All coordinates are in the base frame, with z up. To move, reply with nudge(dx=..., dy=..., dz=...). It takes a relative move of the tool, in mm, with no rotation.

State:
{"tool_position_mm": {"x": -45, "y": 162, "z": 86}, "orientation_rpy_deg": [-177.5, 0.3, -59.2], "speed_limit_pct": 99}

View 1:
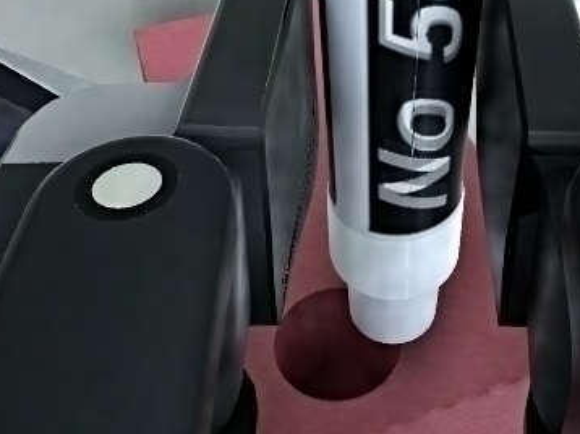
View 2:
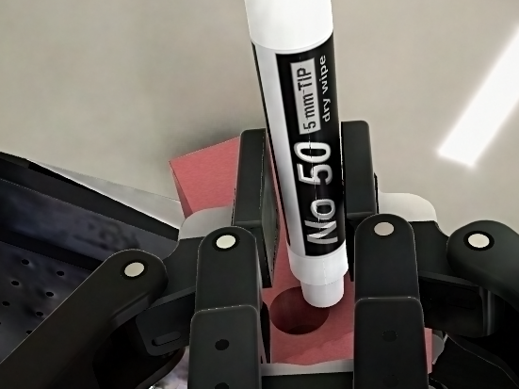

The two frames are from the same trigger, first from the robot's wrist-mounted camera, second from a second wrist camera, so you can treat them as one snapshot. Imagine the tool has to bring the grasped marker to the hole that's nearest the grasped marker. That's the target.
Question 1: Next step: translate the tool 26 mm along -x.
nudge(dx=-26, dy=0, dz=0)
